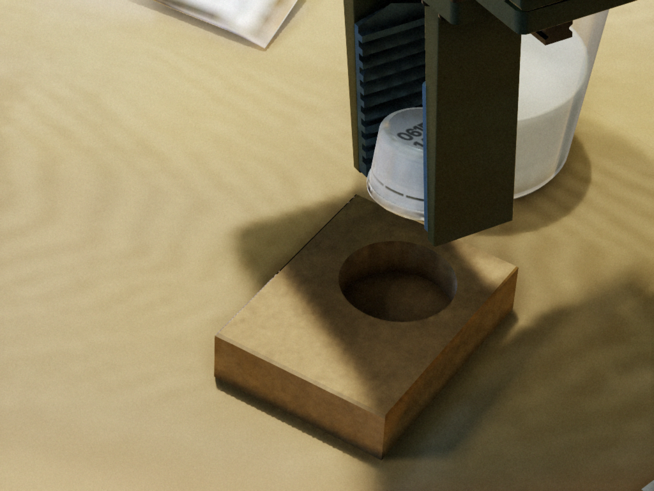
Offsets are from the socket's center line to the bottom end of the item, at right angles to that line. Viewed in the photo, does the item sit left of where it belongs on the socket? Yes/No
No
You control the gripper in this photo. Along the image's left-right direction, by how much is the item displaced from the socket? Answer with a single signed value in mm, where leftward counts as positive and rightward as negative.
-5.2 mm
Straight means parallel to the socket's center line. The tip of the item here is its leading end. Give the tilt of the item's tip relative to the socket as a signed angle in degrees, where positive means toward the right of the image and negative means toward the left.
-3.0°
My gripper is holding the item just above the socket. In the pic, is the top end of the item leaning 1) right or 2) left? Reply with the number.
1
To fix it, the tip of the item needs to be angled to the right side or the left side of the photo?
It needs to be angled to the right side.
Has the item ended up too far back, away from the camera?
Yes
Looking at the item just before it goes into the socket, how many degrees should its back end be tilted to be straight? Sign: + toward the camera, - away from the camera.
+11.9°
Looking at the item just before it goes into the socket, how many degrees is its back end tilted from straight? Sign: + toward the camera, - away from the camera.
-11.9°
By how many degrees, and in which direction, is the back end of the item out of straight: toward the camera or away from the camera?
11.9°, away from the camera
